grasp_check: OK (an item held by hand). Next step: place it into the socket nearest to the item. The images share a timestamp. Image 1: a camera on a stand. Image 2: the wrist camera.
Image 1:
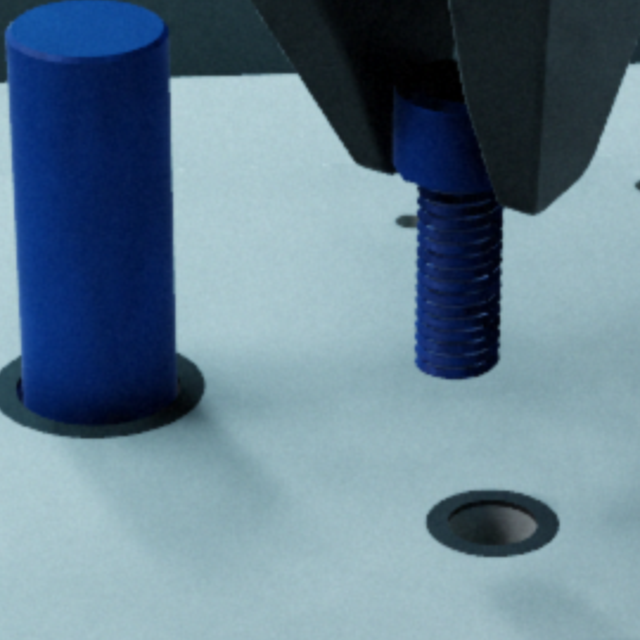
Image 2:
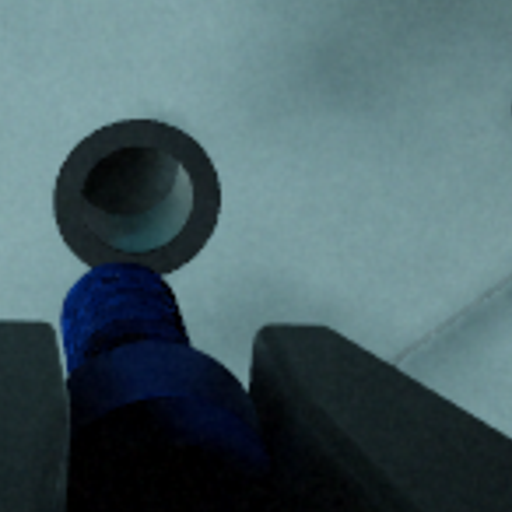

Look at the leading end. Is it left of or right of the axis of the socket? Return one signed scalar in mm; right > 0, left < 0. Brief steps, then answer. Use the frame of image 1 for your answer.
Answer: Leading end at (456, 360), socket at (492, 522)
Gap along the axis ≈ 18.2 mm
Pushed straight in, it lands at (453, 524)
Its miss has a component of 39.1 px left
Scale that way ≈ 10.2 px/mm
Offset = 39.1 / 10.2 = 3.8 mm
So: -3.8
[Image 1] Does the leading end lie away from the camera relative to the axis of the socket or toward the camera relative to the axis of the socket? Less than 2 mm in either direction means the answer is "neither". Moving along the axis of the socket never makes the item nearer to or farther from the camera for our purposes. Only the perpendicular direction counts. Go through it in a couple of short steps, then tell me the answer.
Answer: Image 1: leading end at (456, 360), socket at (492, 522)
Image 2: leading end at (118, 314), socket at (137, 200)
Let g be the gap along the axis, d the offset away from image 1's camera, and s the offset to the right in image 1
s ≈ -3.8 mm
In image 1 it looks 15.4 mm out along the axis: 0.86 g + 0.5 d = 15.4
In image 2 it looks 7.0 mm out along the axis: 0.31 g - 0.93 d - 0.19 s = 7.0
Solving: g = 18.3 mm, d = -0.7 mm
So: neither
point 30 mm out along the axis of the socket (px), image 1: (500, 246)
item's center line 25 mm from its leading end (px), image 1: (462, 119)
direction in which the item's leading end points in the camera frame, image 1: [-0.02, 0.87, 0.49]
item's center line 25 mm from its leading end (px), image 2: (158, 477)
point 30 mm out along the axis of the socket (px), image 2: (184, 344)
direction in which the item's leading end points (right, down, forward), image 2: [-0.02, -0.21, 0.98]
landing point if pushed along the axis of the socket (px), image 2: (98, 231)
